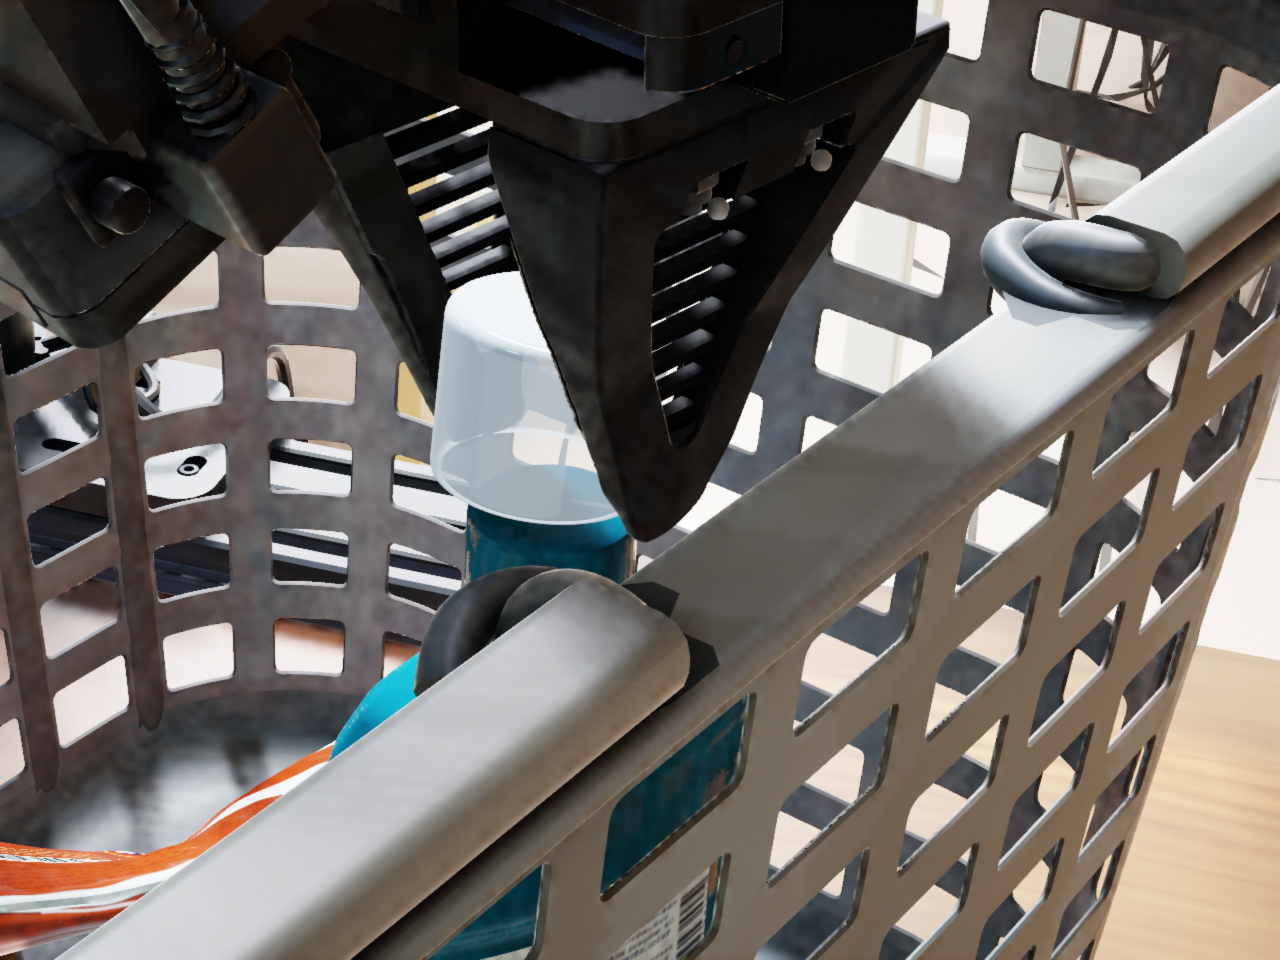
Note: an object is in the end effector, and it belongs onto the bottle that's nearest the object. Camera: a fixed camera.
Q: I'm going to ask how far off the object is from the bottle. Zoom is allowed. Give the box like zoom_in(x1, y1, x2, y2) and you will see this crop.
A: zoom_in(310, 200, 690, 580)
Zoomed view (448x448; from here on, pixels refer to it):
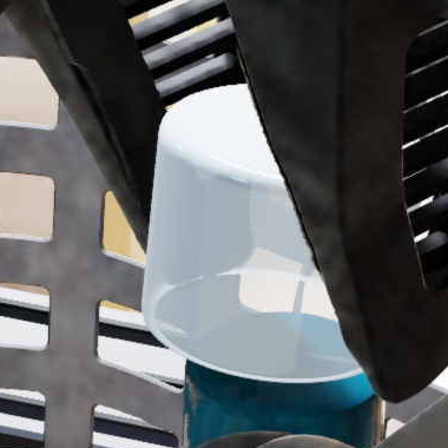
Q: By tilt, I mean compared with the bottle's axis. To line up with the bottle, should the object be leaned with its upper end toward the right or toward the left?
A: Its upper end should be leaned toward the left.
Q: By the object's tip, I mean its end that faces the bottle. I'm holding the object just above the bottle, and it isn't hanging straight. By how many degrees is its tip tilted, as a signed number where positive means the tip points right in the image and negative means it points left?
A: -5°
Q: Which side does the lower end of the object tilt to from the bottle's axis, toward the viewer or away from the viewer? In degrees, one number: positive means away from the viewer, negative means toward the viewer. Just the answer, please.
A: -5
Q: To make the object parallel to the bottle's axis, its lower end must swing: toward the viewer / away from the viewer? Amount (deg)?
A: 5° away
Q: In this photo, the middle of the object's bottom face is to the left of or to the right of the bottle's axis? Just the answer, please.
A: Left
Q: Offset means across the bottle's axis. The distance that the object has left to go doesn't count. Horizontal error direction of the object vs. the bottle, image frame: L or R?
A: L
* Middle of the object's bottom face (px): (269, 324)
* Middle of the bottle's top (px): (286, 357)
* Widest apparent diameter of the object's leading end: 258 px
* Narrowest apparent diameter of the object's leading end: 113 px
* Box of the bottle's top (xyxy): [186, 306, 386, 411]
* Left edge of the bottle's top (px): (185, 353)
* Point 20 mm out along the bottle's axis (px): (291, 221)
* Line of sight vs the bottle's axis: 58°
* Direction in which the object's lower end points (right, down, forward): [-0.13, 0.89, 0.43]
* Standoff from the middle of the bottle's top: 5.0 mm
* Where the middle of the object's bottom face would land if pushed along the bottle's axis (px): (268, 358)
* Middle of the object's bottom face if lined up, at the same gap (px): (287, 324)
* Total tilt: 7°
